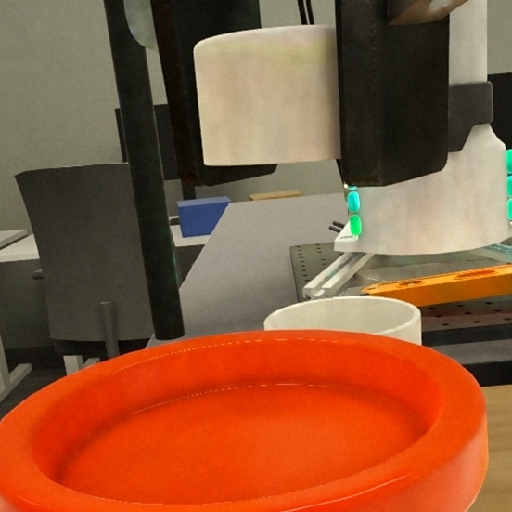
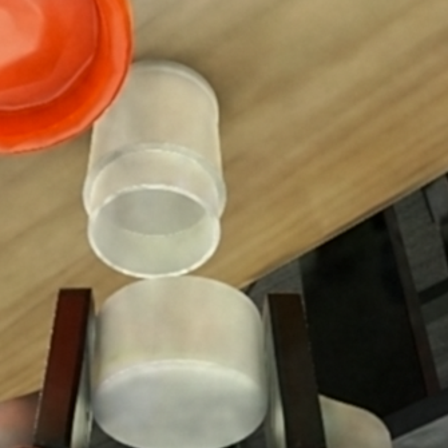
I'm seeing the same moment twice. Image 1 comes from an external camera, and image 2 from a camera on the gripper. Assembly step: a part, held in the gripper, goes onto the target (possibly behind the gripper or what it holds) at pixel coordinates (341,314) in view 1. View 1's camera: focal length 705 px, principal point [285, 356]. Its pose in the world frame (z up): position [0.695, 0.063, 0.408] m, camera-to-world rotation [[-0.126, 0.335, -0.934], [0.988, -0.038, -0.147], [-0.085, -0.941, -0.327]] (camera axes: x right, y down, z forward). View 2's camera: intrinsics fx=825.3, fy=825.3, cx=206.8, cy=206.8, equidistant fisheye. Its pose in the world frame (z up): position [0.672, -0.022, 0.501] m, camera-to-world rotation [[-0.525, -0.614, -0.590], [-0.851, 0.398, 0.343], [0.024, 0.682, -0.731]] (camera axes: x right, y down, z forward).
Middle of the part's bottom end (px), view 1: [296, 158]
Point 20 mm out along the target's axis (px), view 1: [335, 208]
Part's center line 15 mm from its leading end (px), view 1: [290, 68]
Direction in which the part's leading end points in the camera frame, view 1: [0.07, 0.95, 0.31]
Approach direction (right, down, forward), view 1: [0.09, 0.94, 0.33]
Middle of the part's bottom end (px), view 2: [178, 328]
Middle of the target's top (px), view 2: [153, 234]
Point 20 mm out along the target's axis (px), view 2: [151, 303]
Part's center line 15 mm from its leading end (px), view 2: [178, 393]
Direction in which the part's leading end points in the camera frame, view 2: [-0.03, -0.70, 0.71]
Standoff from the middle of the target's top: 29.2 mm
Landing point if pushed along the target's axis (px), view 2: [178, 224]
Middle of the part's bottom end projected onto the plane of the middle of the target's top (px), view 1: [308, 315]
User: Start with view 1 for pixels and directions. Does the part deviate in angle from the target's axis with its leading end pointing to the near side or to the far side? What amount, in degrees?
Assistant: 1° to the near side
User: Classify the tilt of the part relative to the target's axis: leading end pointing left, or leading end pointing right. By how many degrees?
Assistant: 1° left
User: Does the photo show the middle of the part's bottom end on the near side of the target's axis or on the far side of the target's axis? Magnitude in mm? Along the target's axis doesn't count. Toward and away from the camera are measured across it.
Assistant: 1.0 mm to the far side
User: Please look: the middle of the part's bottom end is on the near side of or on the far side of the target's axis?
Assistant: Far side
